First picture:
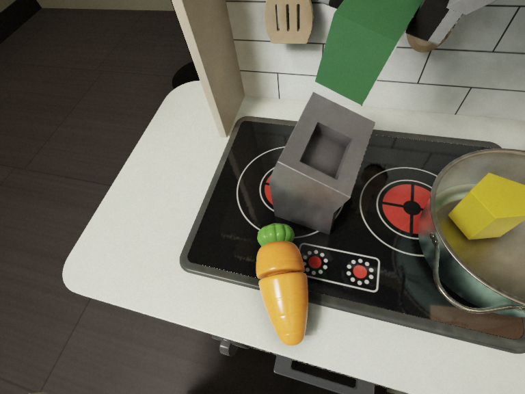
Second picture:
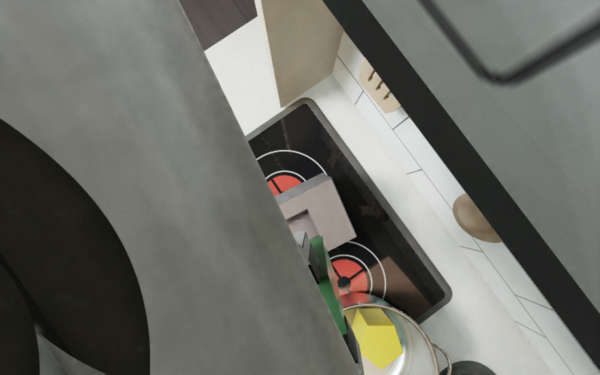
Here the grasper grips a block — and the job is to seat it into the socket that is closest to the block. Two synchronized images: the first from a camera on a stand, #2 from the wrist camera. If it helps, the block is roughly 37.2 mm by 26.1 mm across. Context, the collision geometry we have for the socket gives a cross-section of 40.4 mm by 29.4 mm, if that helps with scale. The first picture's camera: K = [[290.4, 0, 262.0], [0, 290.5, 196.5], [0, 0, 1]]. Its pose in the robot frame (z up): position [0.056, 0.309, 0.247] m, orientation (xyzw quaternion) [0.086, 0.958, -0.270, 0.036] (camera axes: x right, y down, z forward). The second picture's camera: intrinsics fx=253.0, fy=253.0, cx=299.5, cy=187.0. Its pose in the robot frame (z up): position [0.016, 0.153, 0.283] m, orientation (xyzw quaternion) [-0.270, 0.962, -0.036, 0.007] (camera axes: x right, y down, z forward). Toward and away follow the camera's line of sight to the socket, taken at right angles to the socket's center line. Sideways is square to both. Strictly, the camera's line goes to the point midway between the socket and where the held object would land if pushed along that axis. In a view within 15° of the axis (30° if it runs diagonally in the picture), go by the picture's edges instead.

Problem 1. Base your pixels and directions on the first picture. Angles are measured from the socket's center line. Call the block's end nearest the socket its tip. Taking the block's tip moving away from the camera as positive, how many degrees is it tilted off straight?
11°
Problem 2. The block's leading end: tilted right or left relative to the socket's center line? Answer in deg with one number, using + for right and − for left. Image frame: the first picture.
+5
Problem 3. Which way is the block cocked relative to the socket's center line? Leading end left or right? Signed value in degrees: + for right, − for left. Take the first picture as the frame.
+5
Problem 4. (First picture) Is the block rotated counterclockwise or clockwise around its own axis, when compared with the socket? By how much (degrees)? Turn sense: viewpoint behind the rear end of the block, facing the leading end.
7° clockwise
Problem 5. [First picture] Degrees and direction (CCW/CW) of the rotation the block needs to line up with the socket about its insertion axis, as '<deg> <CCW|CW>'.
7 CCW
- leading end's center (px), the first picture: (354, 67)
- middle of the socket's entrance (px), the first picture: (327, 149)
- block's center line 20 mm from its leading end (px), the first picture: (368, 35)
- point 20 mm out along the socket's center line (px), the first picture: (338, 132)
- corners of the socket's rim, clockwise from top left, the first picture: (317, 121), (352, 139), (337, 180), (299, 161)
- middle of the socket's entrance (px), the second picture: (292, 235)
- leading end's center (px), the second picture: (295, 268)
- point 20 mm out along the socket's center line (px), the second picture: (296, 246)
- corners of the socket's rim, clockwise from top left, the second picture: (260, 232), (307, 208), (322, 239), (277, 262)
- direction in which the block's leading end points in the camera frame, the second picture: [0.03, -0.19, 0.98]
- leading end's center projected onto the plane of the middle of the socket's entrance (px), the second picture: (282, 223)
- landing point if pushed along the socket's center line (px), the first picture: (309, 144)
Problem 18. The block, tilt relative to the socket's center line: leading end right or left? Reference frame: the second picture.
right
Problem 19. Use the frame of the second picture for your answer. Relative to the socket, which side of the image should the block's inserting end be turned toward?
Left
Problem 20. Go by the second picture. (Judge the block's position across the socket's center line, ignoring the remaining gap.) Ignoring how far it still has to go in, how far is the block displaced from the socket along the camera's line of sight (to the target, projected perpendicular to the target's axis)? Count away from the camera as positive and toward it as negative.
-12.5 mm
